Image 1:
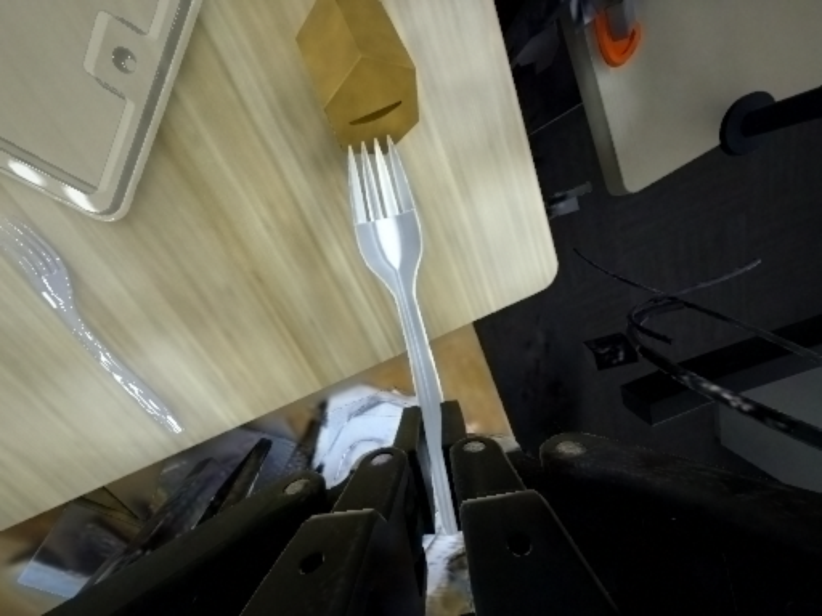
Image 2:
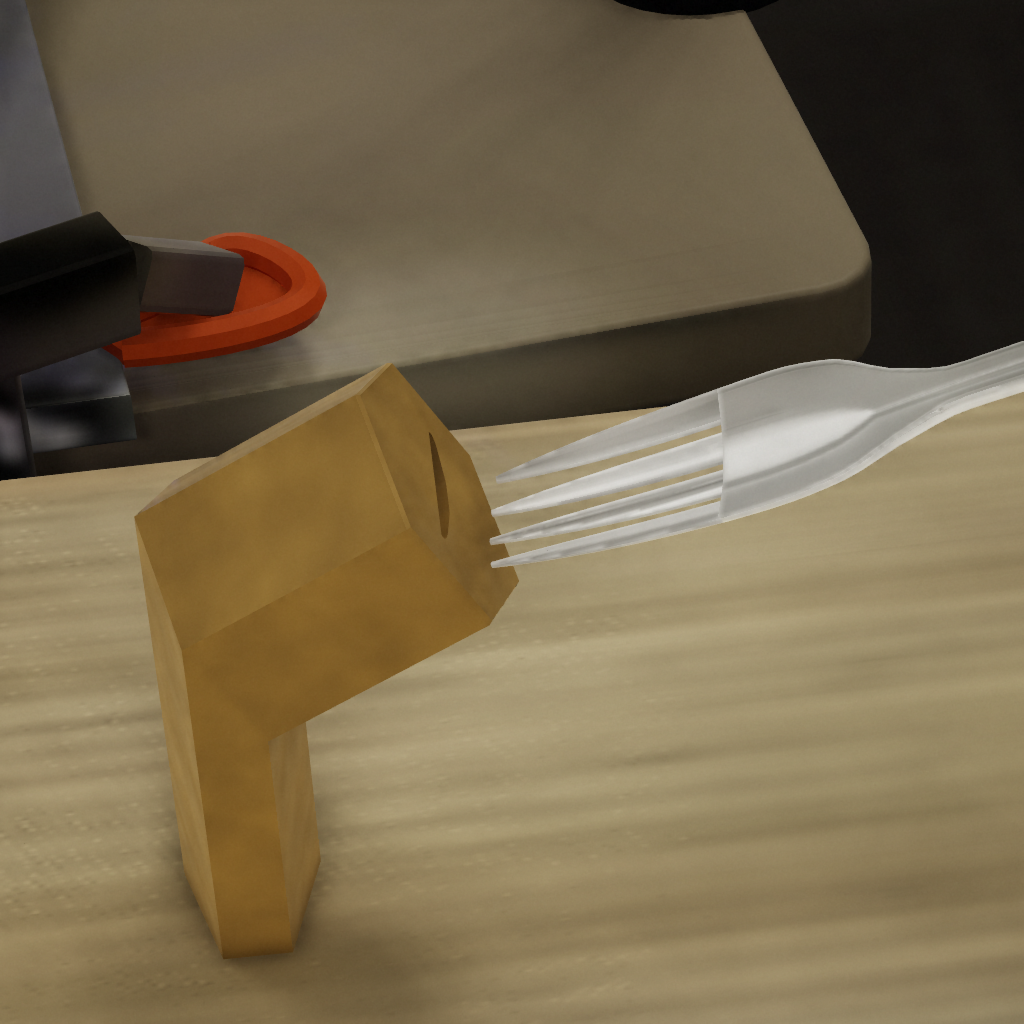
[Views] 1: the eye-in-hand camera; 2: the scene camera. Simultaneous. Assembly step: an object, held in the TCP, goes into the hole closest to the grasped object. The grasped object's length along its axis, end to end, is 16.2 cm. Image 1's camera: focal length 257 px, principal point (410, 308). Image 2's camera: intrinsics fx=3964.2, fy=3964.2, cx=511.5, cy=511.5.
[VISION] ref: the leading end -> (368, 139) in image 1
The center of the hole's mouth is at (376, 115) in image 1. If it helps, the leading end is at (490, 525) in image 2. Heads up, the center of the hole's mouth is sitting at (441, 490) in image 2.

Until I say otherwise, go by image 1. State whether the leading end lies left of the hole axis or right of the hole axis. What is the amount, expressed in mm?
7.0 mm left
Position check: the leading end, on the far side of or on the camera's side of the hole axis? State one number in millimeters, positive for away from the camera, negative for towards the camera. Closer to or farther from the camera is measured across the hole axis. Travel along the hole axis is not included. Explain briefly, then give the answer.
Image 1: leading end at (368, 139), hole at (376, 115)
Image 2: leading end at (490, 525), hole at (441, 490)
Let g be the gap along the axis, d the offset away from image 1's camera, and s the offset to the right in image 1
s ≈ -7.0 mm
In image 1 it looks 5.8 mm out along the axis: 0.67 g + 0.75 d + 0.03 s = 5.8
In image 2 it looks 3.7 mm out along the axis: 0.96 g + 0.2 d + 0.21 s = 3.7
Solving: g = 4.6 mm, d = 3.9 mm
So: 3.9
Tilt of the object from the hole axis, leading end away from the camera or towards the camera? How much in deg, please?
6° towards
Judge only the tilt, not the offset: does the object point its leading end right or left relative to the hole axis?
right
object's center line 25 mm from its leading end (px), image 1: (380, 194)
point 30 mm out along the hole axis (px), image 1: (402, 173)
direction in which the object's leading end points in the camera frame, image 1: [-0.22, -0.97, 0.09]
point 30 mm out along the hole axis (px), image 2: (621, 393)
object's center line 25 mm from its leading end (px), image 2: (652, 479)
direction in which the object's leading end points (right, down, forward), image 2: [-0.91, 0.26, 0.33]
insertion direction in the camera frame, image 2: [-0.85, 0.45, 0.28]
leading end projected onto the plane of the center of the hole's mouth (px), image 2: (463, 540)
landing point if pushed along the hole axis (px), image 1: (365, 131)
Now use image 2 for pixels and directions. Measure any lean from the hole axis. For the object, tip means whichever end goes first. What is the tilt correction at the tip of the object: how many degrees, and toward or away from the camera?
4° toward the camera
